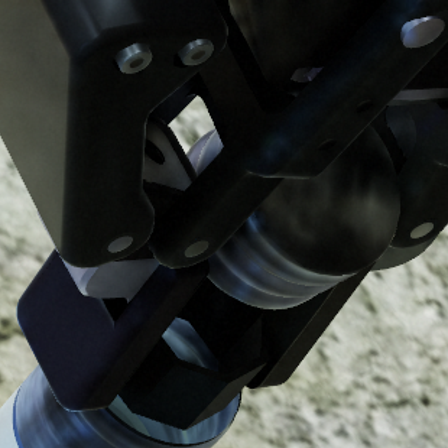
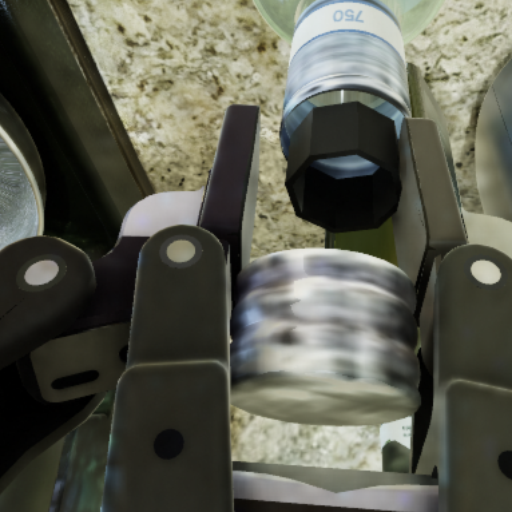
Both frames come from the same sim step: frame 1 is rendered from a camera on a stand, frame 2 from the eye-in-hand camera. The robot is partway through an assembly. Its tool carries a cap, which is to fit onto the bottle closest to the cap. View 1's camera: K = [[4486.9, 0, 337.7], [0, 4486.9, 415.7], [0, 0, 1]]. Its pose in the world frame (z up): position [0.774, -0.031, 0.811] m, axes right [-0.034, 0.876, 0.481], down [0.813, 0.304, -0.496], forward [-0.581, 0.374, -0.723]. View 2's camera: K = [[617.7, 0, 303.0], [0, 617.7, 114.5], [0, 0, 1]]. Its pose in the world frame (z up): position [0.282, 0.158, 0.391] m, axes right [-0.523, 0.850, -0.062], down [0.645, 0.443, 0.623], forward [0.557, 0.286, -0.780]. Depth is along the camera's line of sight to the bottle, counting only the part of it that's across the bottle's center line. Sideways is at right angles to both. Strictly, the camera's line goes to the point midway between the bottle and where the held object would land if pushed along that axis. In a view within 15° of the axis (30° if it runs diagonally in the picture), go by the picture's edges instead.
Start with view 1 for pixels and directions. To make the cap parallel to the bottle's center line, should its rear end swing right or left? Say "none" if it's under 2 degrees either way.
left

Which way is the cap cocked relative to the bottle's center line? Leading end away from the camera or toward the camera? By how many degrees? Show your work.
Leading end at (254, 218)
10 mm back along its center line: (291, 196)
If it were straight, that would be at (285, 183)
The difference has a component of 5.3 px toward the camera
At about 4.69 px/mm, that's 5.3 / 4.69 = 1.1 mm
Its rear end leans asin(1.1 / 10) = 6° that way, so its leading end points away from the camera
=> 6 degrees away

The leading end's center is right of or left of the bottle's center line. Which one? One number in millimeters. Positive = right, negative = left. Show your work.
Leading end at (254, 218), bottle at (205, 314)
Gap along the axis ≈ 24.5 mm
Pushed straight on, it lands at (180, 301)
Its miss has a component of 27.4 px left
Scale that way ≈ 6.43 px/mm
Offset = 27.4 / 6.43 = 4.3 mm
=> -4.3

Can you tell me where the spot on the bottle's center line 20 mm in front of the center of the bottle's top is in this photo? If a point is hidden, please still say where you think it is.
(265, 247)

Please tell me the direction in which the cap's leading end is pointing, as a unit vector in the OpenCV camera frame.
[-0.57, 0.29, 0.77]

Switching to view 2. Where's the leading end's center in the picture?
(324, 286)

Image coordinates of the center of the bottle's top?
(345, 193)

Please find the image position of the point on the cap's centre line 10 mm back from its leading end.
(322, 348)

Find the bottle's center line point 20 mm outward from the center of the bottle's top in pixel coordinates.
(344, 276)

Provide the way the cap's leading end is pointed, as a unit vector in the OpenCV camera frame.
[0.06, -0.79, 0.62]

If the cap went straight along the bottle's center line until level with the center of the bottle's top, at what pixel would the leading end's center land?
(329, 181)

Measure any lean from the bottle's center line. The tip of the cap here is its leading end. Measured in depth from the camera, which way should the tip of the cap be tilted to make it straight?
Away from the camera

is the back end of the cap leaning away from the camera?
yes
